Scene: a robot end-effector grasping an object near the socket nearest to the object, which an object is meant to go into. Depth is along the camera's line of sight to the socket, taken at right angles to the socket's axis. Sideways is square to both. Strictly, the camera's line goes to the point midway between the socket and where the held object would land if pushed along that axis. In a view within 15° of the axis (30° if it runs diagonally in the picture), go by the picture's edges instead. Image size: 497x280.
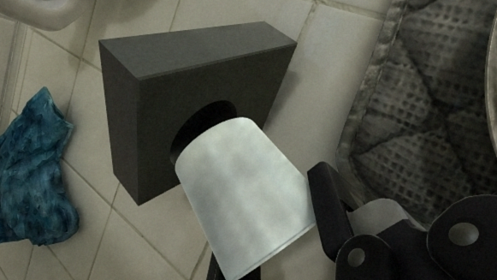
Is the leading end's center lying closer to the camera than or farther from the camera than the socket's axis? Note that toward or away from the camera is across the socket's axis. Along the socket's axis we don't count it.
Closer
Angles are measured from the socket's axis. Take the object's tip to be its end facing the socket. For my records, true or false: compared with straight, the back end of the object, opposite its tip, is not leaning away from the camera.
False
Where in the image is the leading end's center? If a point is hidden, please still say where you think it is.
x=214, y=146
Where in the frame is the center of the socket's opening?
x=205, y=135
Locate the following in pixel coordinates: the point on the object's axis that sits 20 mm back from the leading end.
x=242, y=187
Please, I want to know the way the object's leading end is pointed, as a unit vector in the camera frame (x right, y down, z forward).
[-0.55, -0.78, 0.30]
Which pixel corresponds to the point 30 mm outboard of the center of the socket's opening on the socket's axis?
x=247, y=176
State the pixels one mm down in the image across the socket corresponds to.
2.1
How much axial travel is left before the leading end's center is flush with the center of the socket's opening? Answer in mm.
17.4 mm
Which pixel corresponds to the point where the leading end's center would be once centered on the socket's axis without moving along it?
x=229, y=158
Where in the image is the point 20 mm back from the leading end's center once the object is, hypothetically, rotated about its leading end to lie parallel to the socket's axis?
x=249, y=180
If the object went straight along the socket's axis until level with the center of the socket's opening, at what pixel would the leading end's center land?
x=188, y=120
